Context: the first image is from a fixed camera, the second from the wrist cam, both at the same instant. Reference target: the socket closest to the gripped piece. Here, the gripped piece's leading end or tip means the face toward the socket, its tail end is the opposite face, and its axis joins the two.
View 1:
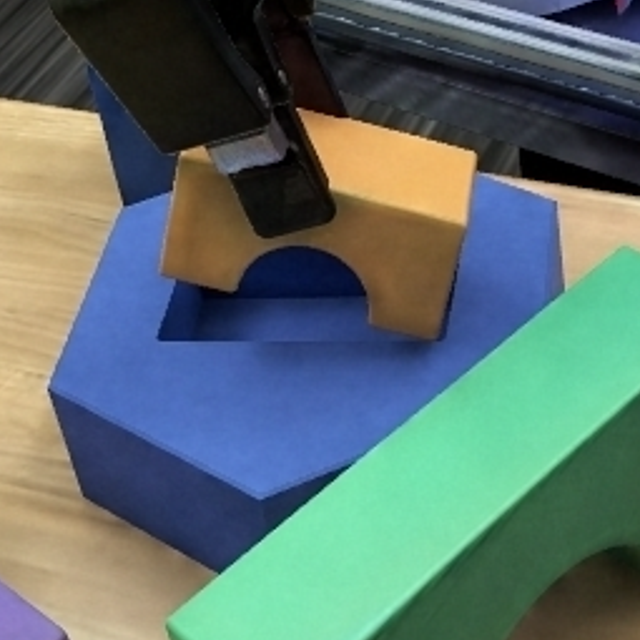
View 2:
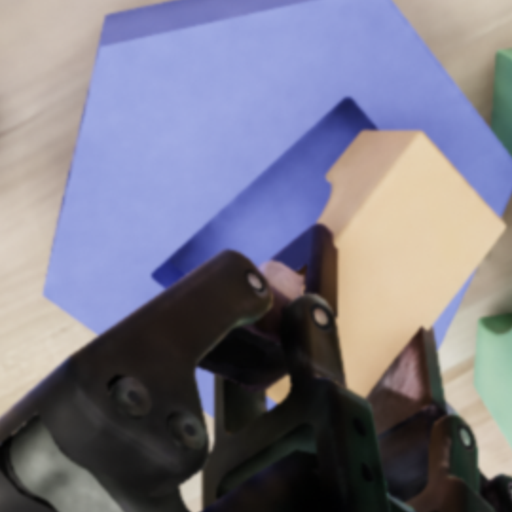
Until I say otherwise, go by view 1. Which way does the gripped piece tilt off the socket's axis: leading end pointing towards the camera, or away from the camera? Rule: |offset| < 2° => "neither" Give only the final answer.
neither

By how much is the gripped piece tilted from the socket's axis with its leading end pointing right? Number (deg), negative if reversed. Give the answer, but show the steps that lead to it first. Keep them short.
Leading end at [307, 270]
30 mm back along its center line: [329, 181]
If it were straight, that would be at [290, 184]
The difference has a component of 39.7 px right
At about 3.76 px/mm, that's 39.7 / 3.76 = 10.6 mm
Its tail end leans asin(10.6 / 30) = 21° that way, so its leading end points left
Answer: -21

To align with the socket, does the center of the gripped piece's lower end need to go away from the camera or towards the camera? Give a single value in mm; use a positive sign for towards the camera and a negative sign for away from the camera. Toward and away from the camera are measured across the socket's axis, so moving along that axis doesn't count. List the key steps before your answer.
View 1: leading end at [307, 270], socket at [312, 289]
View 2: leading end at [326, 265], socket at [292, 231]
Let g be the gap along the axis, d the offset away from view 1's camera, and s the offset to the right in view 1
s ≈ -0.2 mm
In view 1 it looks 5.1 mm out along the axis: 0.77 g + 0.64 d = 5.1
In view 2 it looks 13.4 mm out along the axis: 0.47 g - 0.69 d - 0.55 s = 13.4
Solving: g = 14.5 mm, d = -9.4 mm
Answer: -9.4

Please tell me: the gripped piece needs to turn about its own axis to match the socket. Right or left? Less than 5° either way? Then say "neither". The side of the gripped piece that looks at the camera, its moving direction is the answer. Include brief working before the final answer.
Across its leading end, its midline runs from [171, 238] to [442, 303]
Matched to the socket, that would run from [172, 235] to [442, 306]
So it's rolled about 2° right
Answer: neither
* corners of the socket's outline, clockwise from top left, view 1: [189, 242], [462, 238], [447, 340], [154, 342]
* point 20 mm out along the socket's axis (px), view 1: [301, 234]
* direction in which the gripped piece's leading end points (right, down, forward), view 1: [-0.23, 0.84, 0.49]
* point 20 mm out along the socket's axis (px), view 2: [304, 261]
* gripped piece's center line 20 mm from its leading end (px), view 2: [352, 276]
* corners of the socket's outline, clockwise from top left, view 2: [147, 274], [348, 94], [431, 190], [243, 351]
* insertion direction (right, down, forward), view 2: [-0.24, -0.46, 0.86]
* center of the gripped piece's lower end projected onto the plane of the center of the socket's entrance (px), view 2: [316, 244]
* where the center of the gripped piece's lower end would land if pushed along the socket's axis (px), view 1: [315, 310]
